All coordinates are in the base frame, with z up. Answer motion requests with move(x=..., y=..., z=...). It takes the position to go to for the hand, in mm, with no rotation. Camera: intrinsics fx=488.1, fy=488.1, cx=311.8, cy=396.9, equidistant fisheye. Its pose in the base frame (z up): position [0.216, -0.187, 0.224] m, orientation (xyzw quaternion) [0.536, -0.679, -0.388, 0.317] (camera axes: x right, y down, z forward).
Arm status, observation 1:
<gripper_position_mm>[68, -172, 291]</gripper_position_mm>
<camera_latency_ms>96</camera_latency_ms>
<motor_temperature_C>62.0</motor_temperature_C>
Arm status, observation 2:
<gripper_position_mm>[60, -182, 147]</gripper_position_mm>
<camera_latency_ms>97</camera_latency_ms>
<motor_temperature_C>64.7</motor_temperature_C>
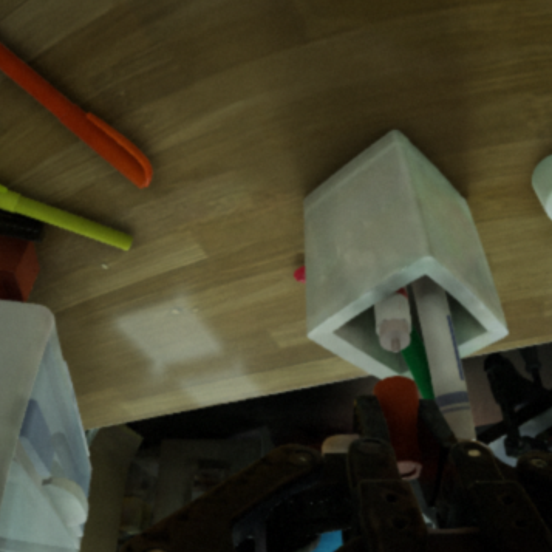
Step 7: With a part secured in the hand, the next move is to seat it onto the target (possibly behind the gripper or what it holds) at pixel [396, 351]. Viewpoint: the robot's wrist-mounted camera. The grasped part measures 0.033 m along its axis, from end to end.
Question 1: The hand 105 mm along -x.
move(x=-45, y=-182, z=147)

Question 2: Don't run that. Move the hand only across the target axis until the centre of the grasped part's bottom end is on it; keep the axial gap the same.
move(x=56, y=-184, z=147)

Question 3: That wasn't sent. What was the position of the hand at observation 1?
[68, -172, 291]
